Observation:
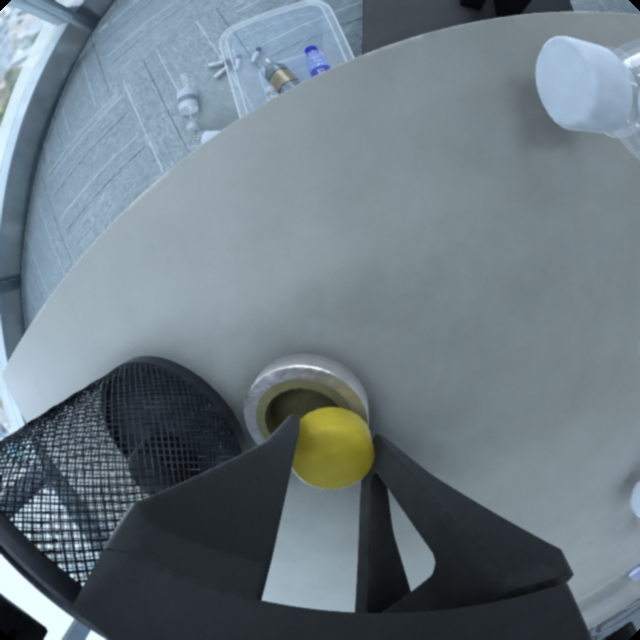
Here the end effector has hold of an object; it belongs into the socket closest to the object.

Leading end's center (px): [331, 440]
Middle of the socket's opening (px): [304, 423]
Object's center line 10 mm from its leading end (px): [331, 457]
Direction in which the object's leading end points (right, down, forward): [0.02, -0.22, 0.98]
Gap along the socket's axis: 3.1 mm
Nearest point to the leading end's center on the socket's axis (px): [302, 428]
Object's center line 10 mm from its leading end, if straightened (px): [328, 458]
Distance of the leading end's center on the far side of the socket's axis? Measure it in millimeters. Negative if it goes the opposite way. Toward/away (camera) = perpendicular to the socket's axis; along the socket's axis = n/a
3.3
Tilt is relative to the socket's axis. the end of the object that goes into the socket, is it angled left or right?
left
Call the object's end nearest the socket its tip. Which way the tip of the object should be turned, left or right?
It should be turned to the right.
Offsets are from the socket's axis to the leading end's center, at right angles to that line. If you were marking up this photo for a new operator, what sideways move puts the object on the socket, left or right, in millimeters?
Left, 11.0 mm
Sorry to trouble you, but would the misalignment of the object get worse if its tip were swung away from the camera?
Yes
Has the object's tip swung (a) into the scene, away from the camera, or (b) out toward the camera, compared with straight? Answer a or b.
a
